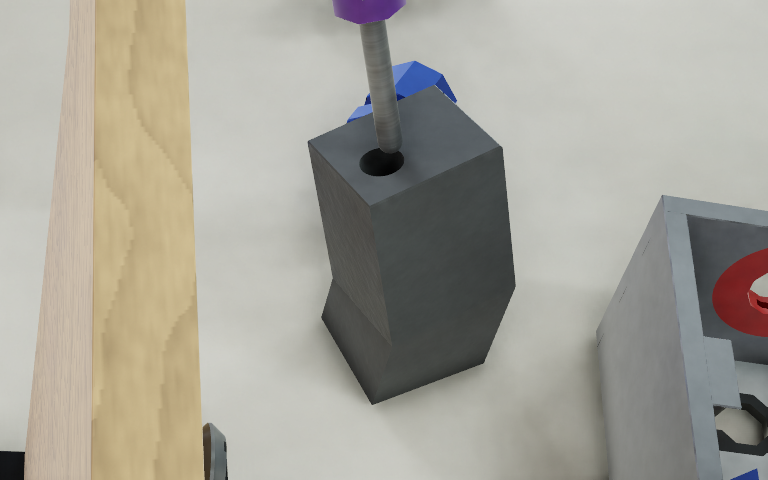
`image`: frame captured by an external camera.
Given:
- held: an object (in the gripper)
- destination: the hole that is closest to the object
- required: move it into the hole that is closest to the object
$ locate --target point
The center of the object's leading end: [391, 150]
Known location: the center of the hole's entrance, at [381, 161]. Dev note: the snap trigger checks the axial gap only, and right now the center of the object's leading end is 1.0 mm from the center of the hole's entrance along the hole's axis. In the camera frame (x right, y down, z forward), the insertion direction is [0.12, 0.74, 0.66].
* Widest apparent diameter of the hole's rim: 46 px
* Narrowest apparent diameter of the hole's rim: 28 px
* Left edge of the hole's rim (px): [359, 165]
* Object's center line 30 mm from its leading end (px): [375, 47]
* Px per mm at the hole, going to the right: 4.2
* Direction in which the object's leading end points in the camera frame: [0.12, 0.75, 0.65]
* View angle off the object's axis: 52 degrees
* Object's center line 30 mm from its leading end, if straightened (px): [376, 47]
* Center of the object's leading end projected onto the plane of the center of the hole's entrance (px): [392, 153]

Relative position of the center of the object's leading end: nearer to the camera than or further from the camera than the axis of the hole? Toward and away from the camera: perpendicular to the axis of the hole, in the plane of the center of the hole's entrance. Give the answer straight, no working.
Further

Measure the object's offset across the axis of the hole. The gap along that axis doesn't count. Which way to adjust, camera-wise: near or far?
Near.
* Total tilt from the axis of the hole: 0 degrees
